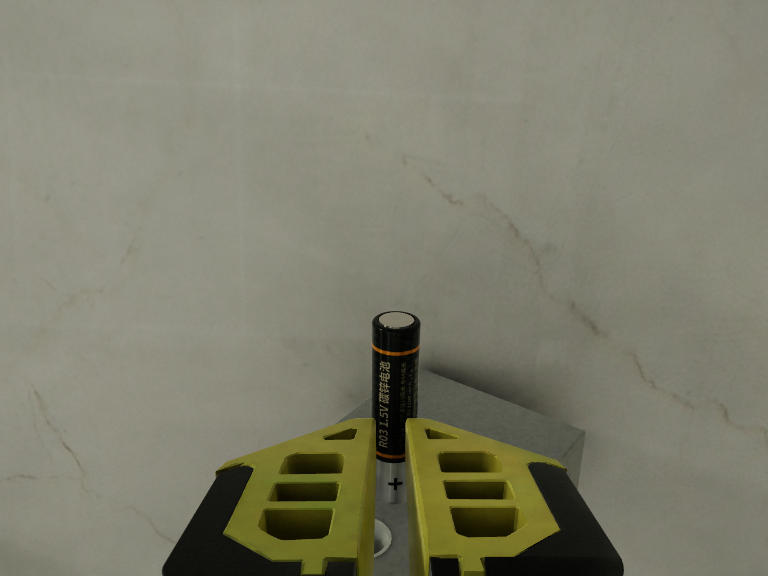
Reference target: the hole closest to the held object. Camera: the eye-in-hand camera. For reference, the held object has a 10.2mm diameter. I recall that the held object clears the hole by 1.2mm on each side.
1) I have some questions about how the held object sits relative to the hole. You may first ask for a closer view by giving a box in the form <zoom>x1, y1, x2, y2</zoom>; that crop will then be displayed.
<zoom>270, 276, 570, 576</zoom>
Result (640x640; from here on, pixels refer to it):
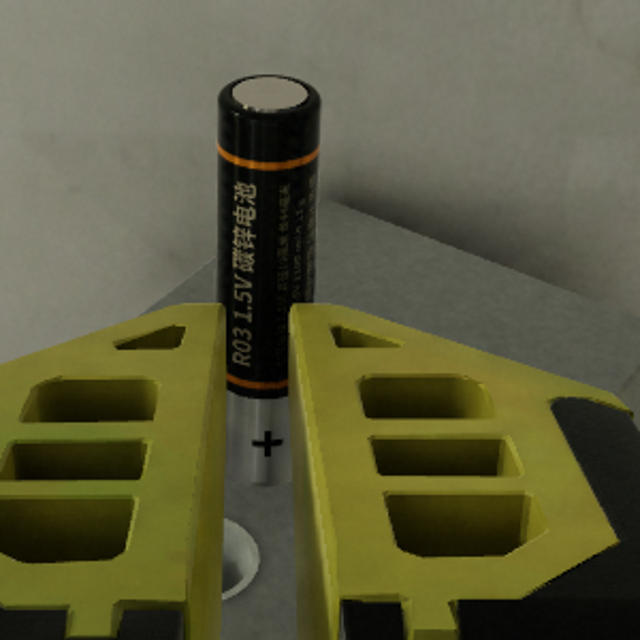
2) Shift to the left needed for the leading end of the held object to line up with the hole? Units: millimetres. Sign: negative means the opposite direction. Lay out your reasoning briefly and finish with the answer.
Leading end at (260, 468), hole at (195, 557)
Gap along the axis ≈ 15.7 mm
Pushed straight in, it lands at (258, 579)
Its miss has a component of 63.2 px to the right
Scale that way ≈ 8.94 px/mm
Offset = 63.2 / 8.94 = 7.1 mm
Answer: 7.1
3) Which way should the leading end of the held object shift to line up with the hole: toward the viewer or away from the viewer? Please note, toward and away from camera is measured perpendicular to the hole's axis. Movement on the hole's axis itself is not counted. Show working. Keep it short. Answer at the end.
Leading end at (260, 468), hole at (195, 557)
Gap along the axis ≈ 15.7 mm
Pushed straight in, it lands at (258, 579)
Its miss has a component of 21.5 px toward the viewer
Scale that way ≈ 6.44 px/mm
Offset = 21.5 / 6.44 = 3.3 mm
Answer: away
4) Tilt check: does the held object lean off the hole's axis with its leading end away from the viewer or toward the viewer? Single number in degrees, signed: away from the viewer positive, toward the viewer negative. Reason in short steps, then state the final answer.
Leading end at (260, 468)
30 mm back along its center line: (266, 224)
If it were straight, that would be at (263, 233)
The difference has a component of 9.6 px away from the viewer
At about 5.5 px/mm, that's 9.6 / 5.5 = 1.7 mm
Its tail end leans asin(1.7 / 30) = 3° that way, so its leading end points toward the viewer
Answer: -3
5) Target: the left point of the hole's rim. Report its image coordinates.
(140, 557)
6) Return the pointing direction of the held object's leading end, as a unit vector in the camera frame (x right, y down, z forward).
[-0.02, 0.92, 0.40]
